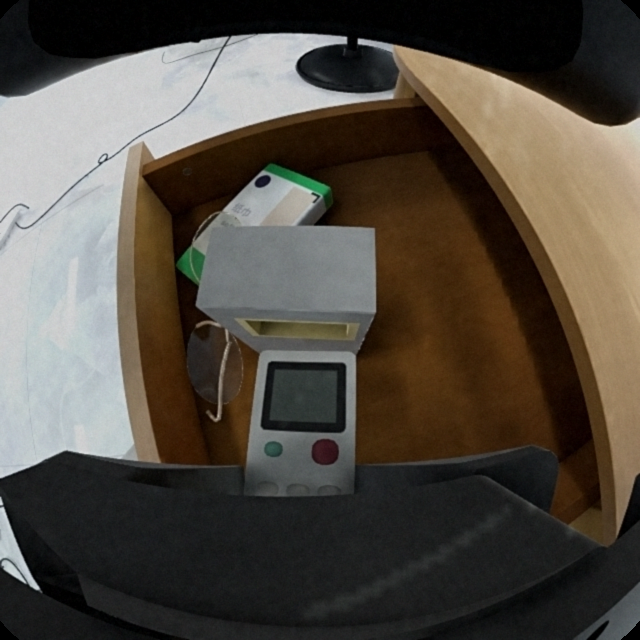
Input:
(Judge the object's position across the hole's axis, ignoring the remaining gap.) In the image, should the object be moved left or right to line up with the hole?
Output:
Left

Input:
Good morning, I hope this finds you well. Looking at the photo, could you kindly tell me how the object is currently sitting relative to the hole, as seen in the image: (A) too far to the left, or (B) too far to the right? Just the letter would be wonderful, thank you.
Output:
B

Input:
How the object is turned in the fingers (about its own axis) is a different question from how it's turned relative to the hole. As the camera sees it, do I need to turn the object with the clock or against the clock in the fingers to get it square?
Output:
with

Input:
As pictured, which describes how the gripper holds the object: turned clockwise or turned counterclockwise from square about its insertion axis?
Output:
It's held turned counterclockwise from square.

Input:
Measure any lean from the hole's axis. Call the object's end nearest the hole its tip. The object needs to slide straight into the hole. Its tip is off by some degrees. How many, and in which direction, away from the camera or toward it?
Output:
17 degrees, away from the camera.
